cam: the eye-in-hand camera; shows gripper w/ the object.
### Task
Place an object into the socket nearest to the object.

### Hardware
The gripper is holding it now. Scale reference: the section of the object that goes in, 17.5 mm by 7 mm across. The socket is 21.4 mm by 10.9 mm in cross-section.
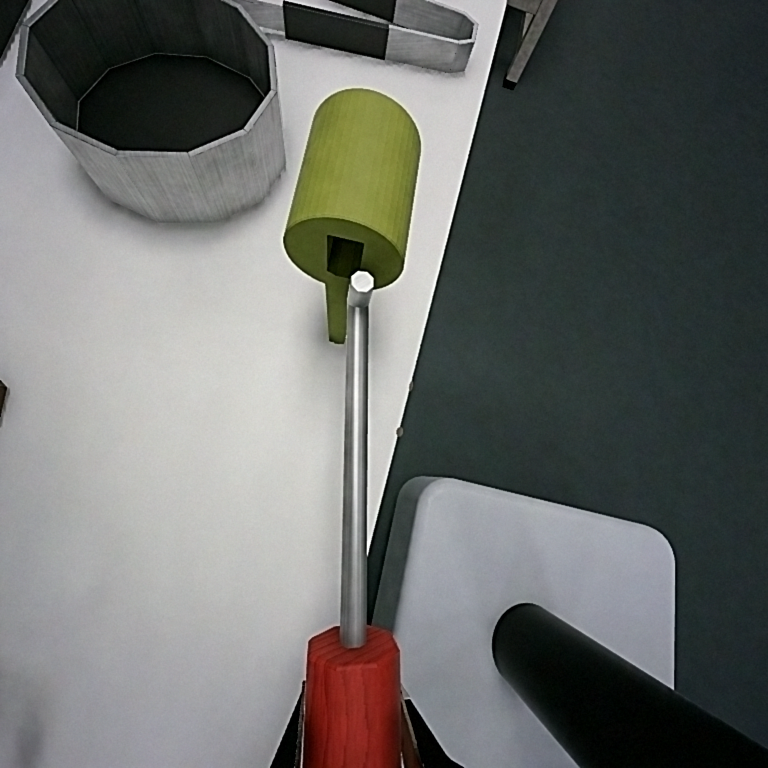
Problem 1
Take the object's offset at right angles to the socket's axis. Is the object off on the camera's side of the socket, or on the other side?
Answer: the other side
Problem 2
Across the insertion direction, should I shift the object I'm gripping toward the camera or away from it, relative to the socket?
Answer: I should shift it toward the camera.
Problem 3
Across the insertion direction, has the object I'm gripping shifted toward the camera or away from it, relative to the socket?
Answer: It has shifted away from the camera.
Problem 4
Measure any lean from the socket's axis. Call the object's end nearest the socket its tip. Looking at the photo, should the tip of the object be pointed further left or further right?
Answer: It should be pointed further right.
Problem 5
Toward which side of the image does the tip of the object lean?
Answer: Left
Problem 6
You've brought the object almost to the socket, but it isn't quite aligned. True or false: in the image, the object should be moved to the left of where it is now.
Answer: True
